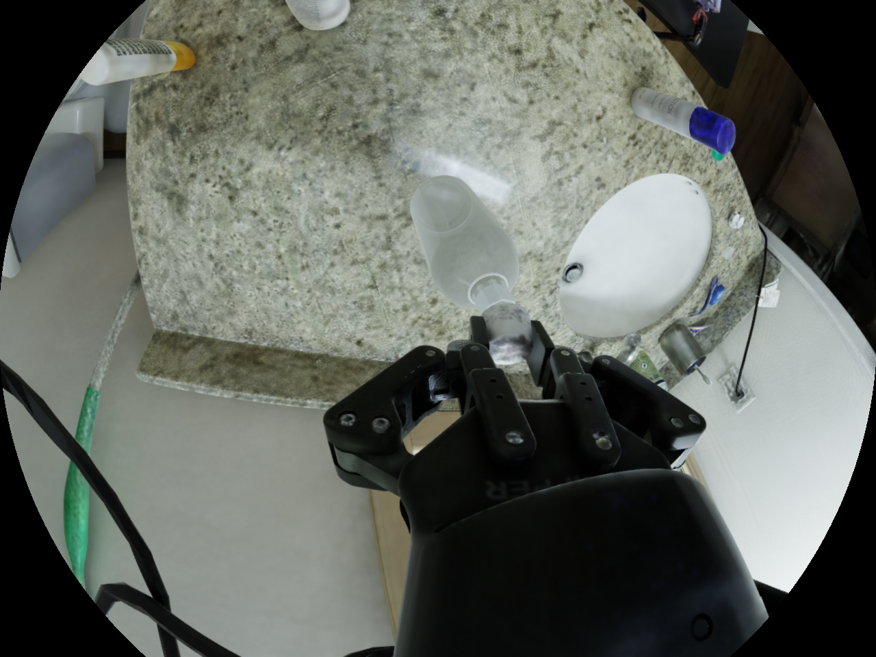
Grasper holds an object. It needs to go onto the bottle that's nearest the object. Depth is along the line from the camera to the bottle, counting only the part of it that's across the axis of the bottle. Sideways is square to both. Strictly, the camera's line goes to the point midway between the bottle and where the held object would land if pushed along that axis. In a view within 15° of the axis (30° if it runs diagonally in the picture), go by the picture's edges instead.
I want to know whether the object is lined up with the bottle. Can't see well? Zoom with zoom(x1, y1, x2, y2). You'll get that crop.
zoom(460, 280, 560, 380)
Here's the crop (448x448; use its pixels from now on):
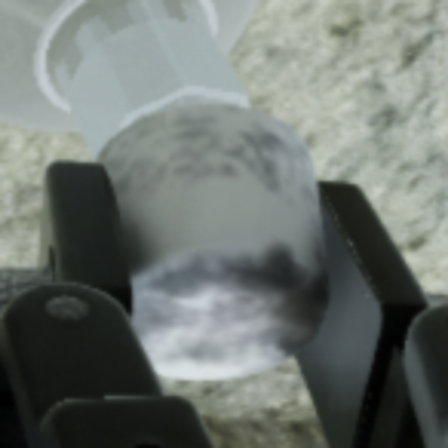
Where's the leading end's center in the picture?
(202, 179)
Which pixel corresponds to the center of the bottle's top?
(179, 151)
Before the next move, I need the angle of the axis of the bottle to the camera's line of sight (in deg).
49
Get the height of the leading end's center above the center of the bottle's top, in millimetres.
8
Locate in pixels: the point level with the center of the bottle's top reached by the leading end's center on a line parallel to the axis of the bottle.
(180, 136)
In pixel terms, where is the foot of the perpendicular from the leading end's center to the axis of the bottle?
(201, 194)
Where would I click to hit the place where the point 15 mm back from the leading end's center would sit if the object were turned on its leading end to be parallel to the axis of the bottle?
(245, 266)
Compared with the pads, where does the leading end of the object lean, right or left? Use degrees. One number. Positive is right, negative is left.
0
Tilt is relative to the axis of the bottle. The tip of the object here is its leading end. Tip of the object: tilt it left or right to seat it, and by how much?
Left by 17°
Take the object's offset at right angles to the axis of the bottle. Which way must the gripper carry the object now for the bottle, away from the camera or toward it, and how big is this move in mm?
Away from the camera, 3 mm.
